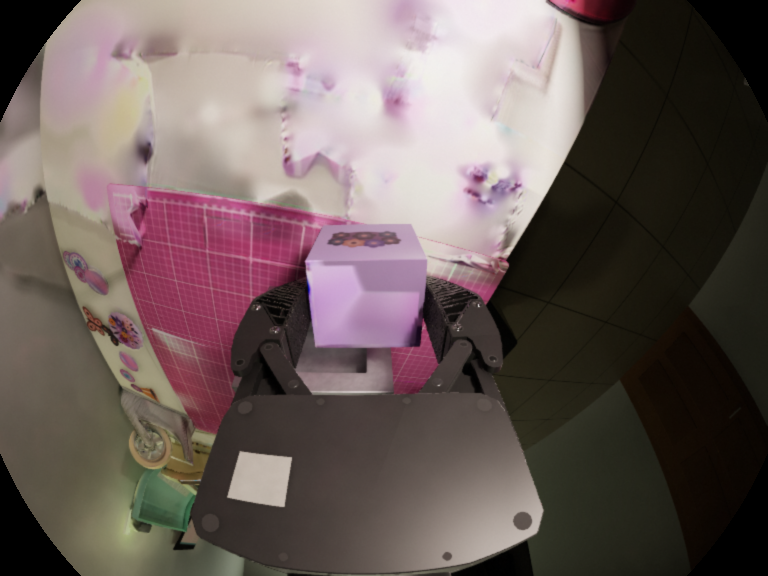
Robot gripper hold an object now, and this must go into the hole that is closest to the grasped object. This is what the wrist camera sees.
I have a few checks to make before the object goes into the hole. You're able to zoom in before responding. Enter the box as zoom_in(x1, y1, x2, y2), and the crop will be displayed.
zoom_in(200, 190, 560, 550)
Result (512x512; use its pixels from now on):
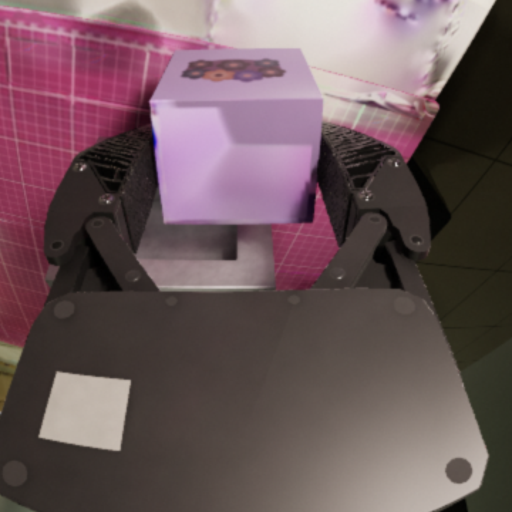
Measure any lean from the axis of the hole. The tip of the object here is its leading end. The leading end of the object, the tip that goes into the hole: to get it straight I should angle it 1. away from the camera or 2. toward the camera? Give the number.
1
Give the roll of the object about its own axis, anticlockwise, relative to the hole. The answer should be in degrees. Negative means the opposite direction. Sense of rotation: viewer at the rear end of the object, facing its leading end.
0.2
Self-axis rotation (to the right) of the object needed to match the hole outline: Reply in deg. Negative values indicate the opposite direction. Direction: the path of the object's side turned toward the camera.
-0.2
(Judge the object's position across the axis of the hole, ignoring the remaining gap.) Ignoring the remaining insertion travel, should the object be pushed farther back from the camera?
Yes.
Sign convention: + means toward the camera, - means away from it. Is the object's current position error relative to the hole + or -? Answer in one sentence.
The error is +.
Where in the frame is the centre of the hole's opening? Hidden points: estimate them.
[175, 211]
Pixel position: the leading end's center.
[238, 183]
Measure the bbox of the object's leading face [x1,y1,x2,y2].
[163, 150, 313, 226]
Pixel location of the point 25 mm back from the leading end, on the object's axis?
[237, 141]
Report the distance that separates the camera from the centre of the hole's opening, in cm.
24.1 cm
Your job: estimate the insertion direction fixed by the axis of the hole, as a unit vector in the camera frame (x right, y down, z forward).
[-0.02, 0.79, 0.62]
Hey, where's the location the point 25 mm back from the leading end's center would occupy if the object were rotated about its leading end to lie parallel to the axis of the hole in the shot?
[237, 145]
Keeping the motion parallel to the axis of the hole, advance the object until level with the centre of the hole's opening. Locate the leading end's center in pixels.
[239, 224]
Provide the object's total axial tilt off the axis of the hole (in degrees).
8.6°
